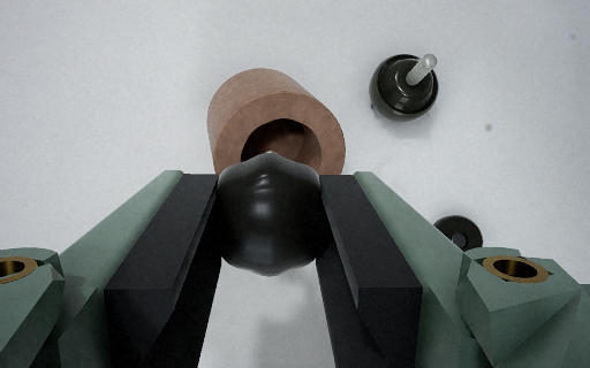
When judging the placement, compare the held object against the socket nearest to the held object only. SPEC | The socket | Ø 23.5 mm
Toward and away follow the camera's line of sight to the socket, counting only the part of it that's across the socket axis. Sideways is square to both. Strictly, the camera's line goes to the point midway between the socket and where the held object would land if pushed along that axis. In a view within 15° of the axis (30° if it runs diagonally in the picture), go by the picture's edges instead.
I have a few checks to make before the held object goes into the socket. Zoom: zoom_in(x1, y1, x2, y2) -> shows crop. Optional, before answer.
zoom_in(160, 30, 410, 280)
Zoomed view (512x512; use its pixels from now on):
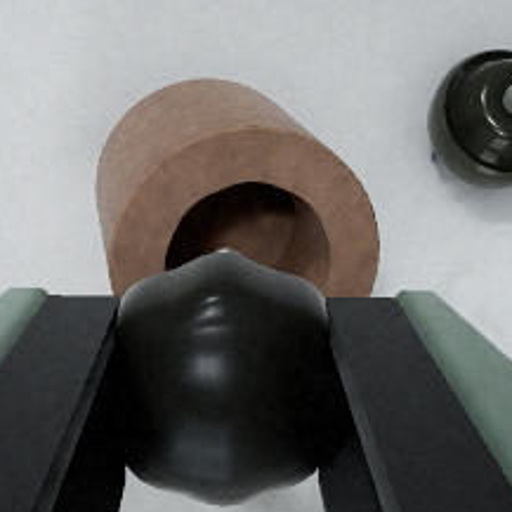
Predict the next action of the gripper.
Swing the held object's rear end 12 degrees right, pivoting on its leading end. Move the held object 3.0 mm right and 3.9 mm farther from the camera. Then slide it straight in.
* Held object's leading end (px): [225, 268]
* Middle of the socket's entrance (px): [249, 264]
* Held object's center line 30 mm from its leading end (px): [223, 393]
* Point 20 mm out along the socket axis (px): [281, 320]
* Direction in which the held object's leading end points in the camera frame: [-0.04, -0.48, 0.88]
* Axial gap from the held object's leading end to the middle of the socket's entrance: 6.6 mm
